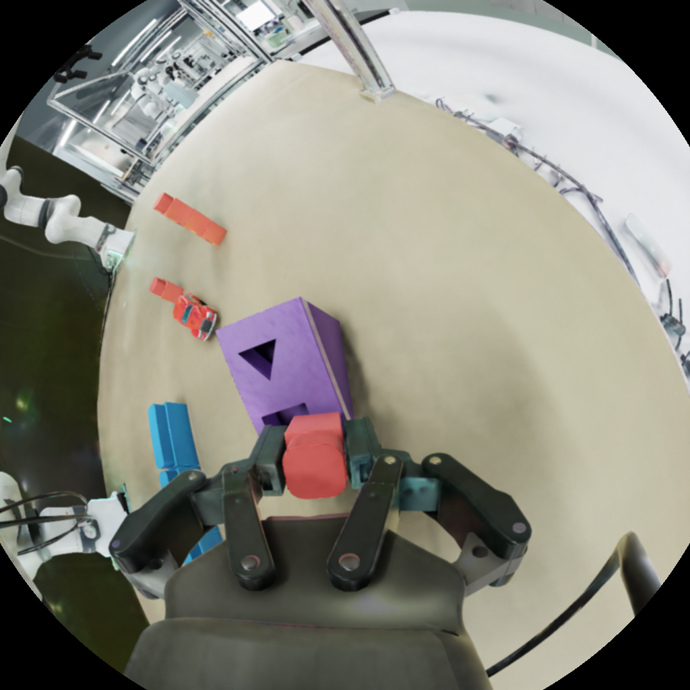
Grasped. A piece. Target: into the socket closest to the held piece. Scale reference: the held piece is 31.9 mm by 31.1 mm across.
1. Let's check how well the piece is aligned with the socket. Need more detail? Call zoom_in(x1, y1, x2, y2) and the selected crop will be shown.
zoom_in(230, 370, 420, 560)
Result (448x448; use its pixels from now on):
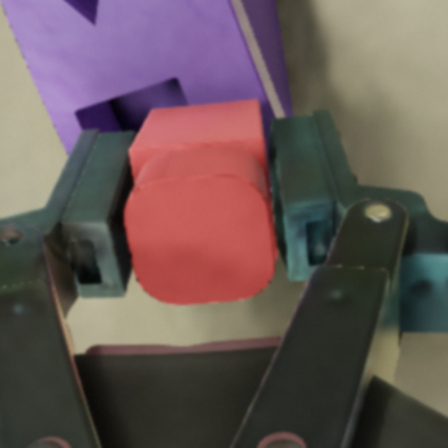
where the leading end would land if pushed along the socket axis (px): (211, 152)
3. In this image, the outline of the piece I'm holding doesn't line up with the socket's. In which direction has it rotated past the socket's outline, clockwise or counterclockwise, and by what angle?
Clockwise, 14.0°.
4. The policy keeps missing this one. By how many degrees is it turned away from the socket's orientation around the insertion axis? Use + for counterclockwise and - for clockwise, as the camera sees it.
-14.0°
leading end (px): (211, 157)
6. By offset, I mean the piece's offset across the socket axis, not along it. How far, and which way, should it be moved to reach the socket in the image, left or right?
19.0 mm left
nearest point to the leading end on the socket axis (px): (145, 149)
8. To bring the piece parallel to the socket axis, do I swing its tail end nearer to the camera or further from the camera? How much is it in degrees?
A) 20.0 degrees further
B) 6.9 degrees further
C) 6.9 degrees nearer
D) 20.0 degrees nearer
B
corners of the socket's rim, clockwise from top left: (73, 111), (176, 76), (219, 176), (119, 207)
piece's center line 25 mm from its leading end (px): (207, 187)
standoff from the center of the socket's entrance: 3.4 mm
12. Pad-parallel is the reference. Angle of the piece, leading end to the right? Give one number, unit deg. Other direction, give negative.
0.0
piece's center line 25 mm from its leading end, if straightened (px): (208, 198)
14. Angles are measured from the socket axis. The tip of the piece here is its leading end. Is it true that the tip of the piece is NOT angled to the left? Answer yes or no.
yes
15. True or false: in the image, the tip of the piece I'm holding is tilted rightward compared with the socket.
True
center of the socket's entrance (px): (146, 145)
